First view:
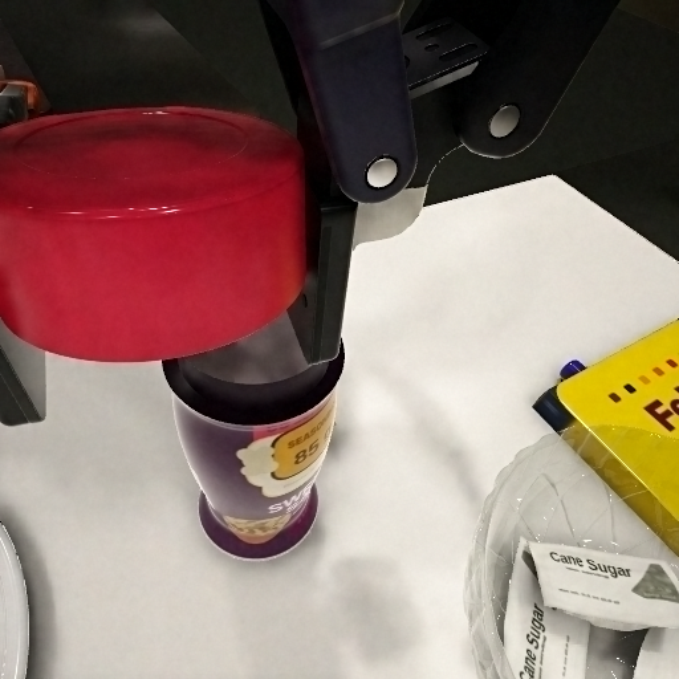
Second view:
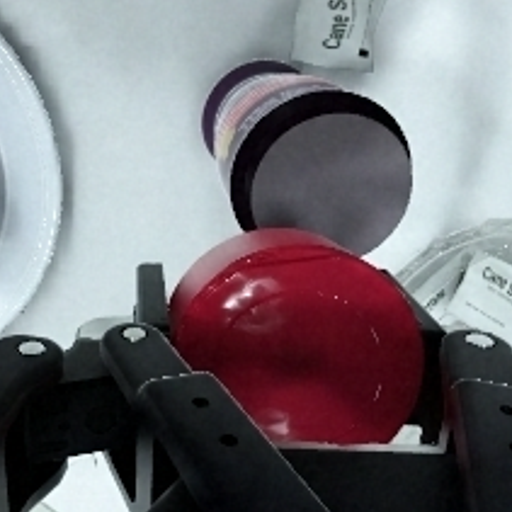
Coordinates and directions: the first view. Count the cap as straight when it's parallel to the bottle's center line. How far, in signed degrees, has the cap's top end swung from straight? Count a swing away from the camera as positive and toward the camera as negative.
+11°
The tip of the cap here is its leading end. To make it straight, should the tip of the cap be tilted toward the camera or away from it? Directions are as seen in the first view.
The tip should be tilted 11° away from the camera.
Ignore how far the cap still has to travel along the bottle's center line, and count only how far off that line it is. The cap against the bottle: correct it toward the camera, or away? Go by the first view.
away
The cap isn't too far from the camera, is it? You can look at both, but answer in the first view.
No, it isn't.
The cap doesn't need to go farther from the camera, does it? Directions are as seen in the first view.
Yes, it does.
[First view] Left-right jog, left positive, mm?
-17.9 mm
